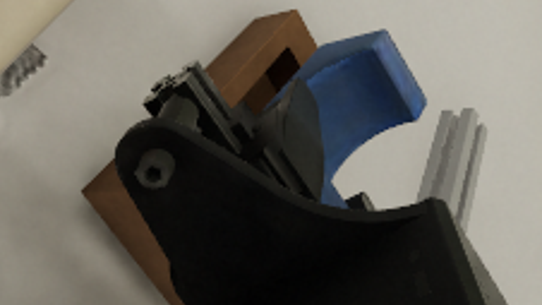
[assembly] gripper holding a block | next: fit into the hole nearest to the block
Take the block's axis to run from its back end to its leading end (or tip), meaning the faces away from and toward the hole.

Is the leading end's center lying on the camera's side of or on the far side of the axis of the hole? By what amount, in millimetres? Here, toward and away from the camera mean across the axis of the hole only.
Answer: far side, 2.4 mm
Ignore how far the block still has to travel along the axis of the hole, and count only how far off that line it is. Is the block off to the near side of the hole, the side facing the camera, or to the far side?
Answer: far
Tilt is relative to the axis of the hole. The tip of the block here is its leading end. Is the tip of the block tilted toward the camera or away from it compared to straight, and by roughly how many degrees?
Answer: Away from the camera, 6°
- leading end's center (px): (295, 136)
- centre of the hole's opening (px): (262, 139)
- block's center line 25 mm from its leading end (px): (354, 130)
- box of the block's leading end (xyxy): [206, 43, 362, 249]
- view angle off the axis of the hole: 45 deg
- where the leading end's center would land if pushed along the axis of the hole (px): (268, 138)
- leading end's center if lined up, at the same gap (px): (290, 137)
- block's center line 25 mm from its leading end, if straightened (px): (360, 132)
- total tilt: 6 deg
